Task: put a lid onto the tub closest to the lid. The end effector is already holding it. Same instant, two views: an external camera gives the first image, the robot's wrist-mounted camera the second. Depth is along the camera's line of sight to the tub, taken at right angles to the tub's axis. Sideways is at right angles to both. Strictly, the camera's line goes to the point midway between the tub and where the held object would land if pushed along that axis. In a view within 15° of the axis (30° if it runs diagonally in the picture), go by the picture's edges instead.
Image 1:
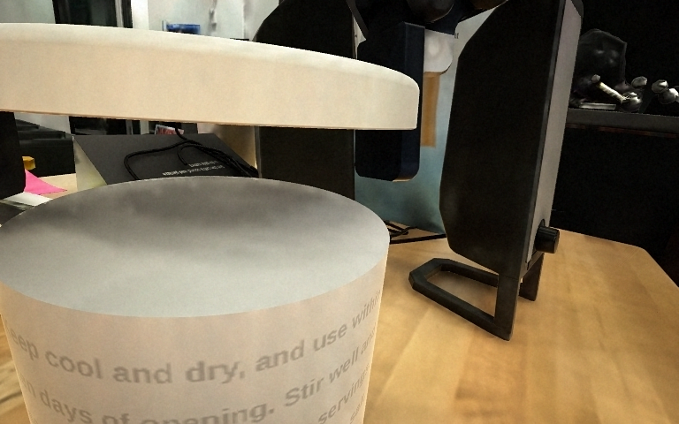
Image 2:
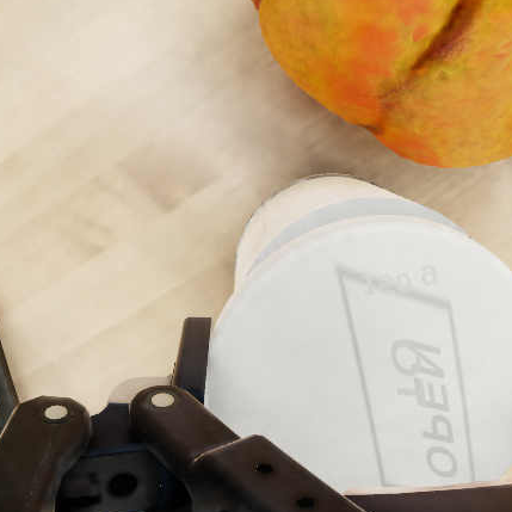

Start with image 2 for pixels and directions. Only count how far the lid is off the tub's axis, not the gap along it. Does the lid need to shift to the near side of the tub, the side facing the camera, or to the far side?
near
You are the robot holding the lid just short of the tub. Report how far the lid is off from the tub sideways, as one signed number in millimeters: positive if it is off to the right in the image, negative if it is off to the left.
-4.2 mm
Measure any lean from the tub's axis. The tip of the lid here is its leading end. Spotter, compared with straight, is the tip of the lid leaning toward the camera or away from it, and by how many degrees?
Toward the camera, 2.8°
